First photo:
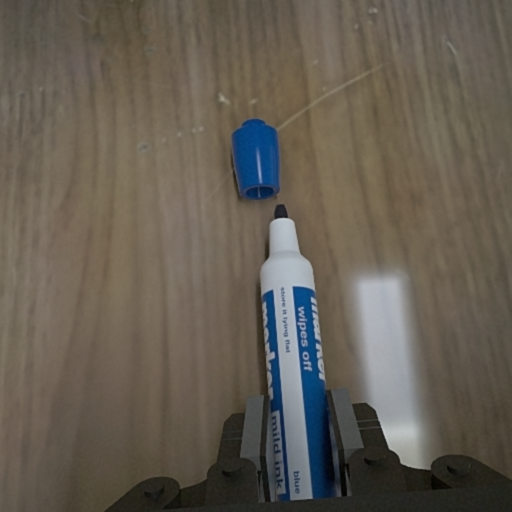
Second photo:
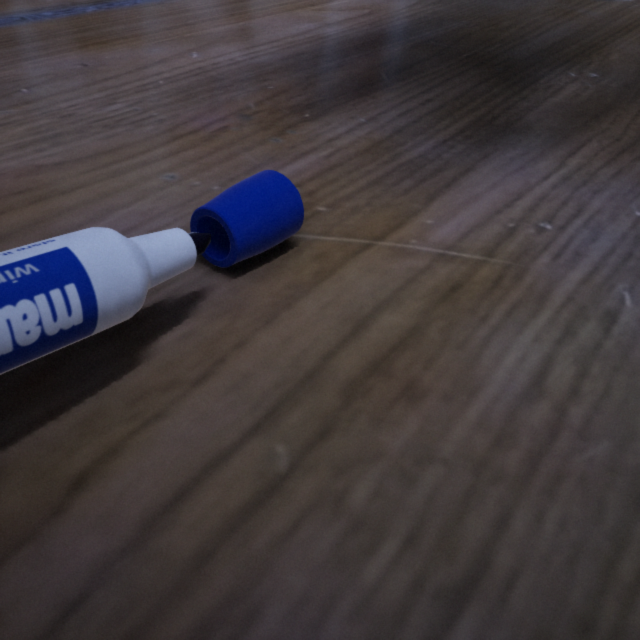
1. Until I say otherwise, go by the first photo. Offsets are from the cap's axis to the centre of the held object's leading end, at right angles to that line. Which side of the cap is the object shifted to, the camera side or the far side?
The camera side, 5.3 mm.
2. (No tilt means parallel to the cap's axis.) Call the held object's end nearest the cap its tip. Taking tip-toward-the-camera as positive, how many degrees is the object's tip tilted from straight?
-8 degrees
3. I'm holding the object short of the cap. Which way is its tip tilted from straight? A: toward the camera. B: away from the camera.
B
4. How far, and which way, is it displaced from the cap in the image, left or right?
6.4 mm right
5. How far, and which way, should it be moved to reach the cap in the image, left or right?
6.4 mm left
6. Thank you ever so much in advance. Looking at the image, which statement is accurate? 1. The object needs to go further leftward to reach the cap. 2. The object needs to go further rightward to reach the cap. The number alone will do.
1
